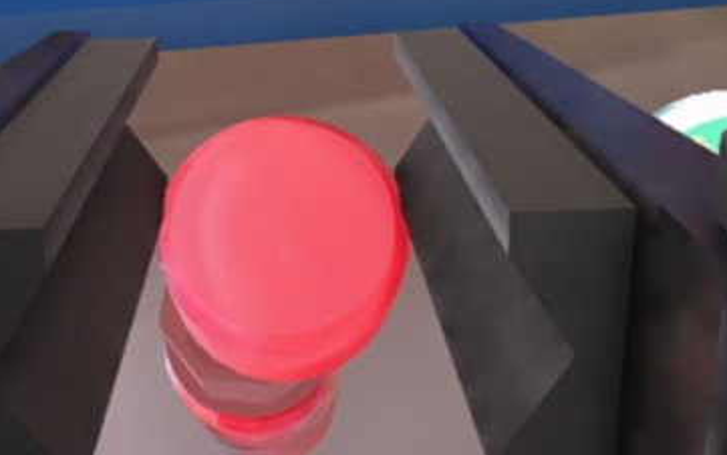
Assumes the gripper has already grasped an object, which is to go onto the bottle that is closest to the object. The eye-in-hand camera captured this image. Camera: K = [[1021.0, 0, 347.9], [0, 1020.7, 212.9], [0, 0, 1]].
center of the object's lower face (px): [284, 270]
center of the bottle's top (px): [244, 301]
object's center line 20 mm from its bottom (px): [283, 222]
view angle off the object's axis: 15 deg
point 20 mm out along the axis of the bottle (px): [233, 260]
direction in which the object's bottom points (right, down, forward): [-0.05, 0.32, 0.95]

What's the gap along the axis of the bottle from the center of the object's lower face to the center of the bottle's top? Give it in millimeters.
Unclear from nearly end-on: roughly 3 to 18 mm. A look from the side would settle it.
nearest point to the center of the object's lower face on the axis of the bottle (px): [239, 284]
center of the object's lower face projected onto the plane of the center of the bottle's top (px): [286, 287]

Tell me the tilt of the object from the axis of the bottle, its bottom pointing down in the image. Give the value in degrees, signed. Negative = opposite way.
0

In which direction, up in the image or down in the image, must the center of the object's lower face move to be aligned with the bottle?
down

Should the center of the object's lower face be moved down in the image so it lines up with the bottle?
yes

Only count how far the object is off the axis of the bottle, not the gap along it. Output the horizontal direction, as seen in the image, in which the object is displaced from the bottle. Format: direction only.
right
